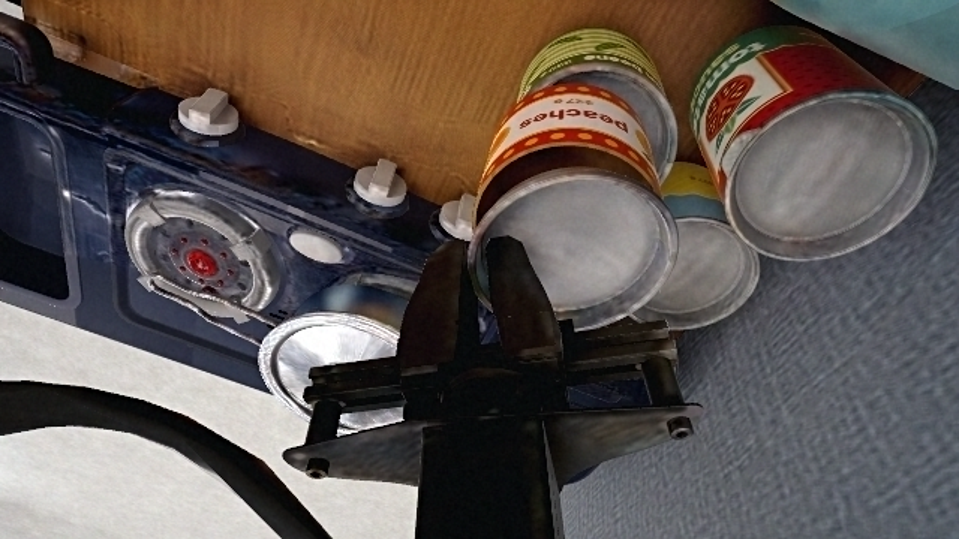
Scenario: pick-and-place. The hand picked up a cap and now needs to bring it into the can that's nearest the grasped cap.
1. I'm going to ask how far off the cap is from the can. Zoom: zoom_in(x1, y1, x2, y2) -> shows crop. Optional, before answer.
zoom_in(410, 100, 730, 420)
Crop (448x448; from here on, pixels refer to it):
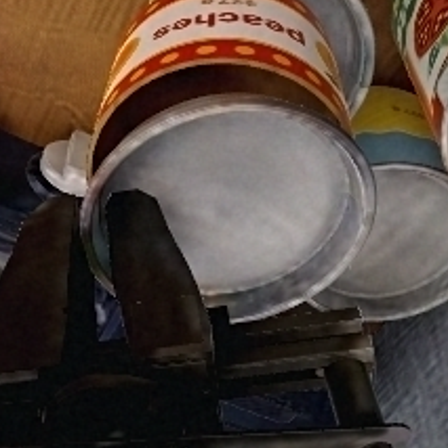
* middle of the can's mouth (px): (218,180)
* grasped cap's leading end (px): (220,202)
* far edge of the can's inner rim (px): (217,279)
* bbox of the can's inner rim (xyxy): [91, 63, 353, 278]
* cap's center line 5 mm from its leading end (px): (224,216)
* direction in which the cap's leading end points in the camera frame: [-0.04, -0.66, 0.75]
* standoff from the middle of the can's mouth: 9.1 mm
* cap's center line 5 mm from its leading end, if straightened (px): (220,215)
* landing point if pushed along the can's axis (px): (221,181)

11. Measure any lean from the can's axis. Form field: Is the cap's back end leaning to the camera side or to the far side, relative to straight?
The back end leans 5° to the far side.

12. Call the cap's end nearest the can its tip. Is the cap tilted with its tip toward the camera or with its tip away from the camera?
It's tilted 5° with its tip toward the camera.

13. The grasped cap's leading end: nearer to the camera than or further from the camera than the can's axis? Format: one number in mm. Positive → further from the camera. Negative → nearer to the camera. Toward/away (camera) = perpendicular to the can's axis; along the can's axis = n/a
0.2

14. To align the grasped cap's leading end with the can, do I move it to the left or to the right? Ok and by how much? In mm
left, 0.6 mm

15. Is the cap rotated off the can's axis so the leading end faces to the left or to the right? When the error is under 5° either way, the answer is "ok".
left
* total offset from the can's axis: 0.6 mm
